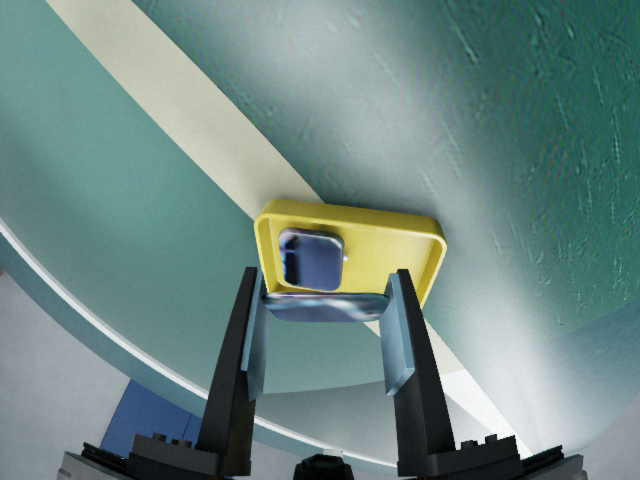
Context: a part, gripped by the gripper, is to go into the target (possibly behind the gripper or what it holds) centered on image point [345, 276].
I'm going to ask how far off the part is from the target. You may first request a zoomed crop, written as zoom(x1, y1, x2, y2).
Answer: zoom(160, 60, 530, 430)
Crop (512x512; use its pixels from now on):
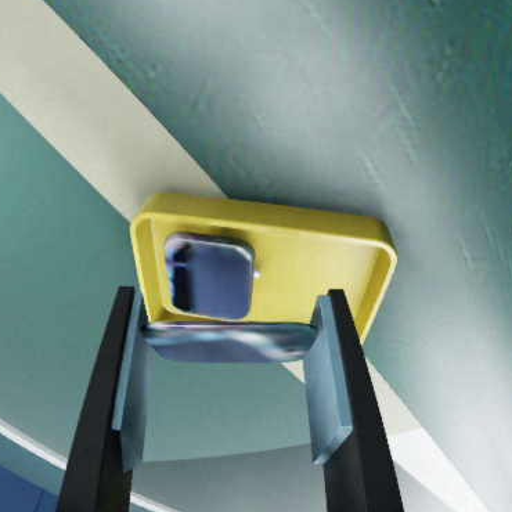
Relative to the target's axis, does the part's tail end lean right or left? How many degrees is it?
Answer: right, 9 degrees
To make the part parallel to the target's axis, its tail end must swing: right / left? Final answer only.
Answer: left
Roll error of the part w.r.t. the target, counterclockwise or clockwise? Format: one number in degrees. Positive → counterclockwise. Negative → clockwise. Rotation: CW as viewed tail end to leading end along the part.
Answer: 3
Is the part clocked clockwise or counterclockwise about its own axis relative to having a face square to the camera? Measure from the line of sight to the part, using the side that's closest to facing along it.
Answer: counterclockwise
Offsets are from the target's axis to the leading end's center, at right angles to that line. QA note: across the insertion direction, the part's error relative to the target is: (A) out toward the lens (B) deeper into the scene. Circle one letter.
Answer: A
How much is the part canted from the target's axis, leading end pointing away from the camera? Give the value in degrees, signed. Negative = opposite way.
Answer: -19
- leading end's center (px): [230, 341]
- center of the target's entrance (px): [256, 299]
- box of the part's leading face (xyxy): [143, 319, 314, 357]
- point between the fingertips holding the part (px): [230, 324]
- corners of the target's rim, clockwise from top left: [132, 215], [396, 248], [350, 361], [153, 333]
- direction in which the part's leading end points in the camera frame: [0.03, -0.87, 0.49]
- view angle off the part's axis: 74 degrees
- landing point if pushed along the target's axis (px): [247, 258]
